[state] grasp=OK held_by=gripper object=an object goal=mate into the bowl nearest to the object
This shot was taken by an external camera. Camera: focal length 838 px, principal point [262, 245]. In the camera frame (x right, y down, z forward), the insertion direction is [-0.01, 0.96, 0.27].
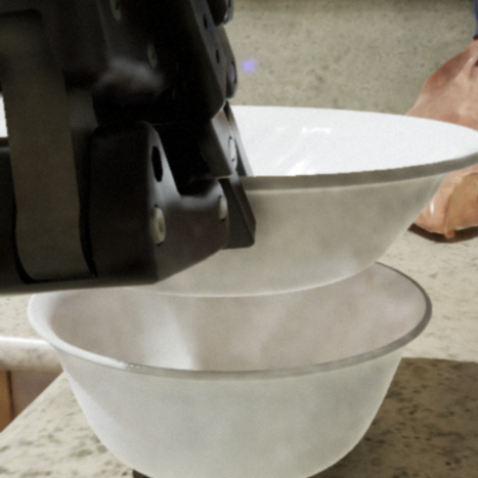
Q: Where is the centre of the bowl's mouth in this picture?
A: [231, 291]

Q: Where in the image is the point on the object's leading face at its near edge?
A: [220, 301]

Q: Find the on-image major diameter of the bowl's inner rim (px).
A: 389 px

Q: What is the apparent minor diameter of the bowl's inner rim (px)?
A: 127 px

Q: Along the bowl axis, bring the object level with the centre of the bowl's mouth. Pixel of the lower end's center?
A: [221, 298]

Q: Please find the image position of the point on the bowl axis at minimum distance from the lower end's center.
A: [231, 247]

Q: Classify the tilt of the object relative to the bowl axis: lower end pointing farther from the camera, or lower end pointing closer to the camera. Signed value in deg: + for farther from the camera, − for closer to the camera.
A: -1

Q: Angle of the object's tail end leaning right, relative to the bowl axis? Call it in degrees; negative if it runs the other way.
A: 0

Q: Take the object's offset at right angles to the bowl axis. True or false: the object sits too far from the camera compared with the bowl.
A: False

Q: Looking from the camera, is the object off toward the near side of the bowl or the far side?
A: Near side
